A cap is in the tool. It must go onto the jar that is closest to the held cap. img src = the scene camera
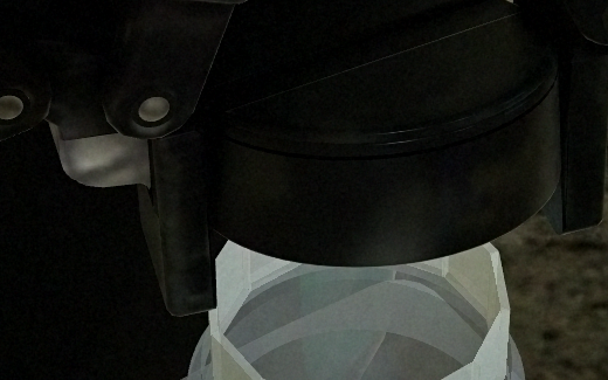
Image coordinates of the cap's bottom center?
(375, 176)
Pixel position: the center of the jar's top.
(357, 291)
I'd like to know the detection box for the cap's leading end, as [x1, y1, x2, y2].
[189, 94, 560, 269]
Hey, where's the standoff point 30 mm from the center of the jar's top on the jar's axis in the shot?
(357, 153)
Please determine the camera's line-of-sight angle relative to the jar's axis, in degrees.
42°
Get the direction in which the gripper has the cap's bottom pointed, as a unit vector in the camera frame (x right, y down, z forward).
[0.05, 0.90, 0.44]
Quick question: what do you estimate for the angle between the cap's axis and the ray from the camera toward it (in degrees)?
62°
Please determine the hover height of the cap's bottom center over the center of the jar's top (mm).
32 mm
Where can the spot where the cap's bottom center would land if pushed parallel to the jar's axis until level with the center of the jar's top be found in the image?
(373, 325)
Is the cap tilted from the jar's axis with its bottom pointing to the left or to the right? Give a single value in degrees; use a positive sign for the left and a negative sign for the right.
-4
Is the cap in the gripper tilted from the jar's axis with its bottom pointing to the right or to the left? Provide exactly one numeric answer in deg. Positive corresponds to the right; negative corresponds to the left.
4
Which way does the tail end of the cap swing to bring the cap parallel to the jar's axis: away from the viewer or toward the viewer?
Toward
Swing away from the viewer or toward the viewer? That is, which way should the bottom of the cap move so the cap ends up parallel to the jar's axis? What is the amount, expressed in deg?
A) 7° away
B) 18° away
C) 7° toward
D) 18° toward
B
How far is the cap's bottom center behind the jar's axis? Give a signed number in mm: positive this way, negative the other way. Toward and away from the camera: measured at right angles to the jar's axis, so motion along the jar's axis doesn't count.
-7
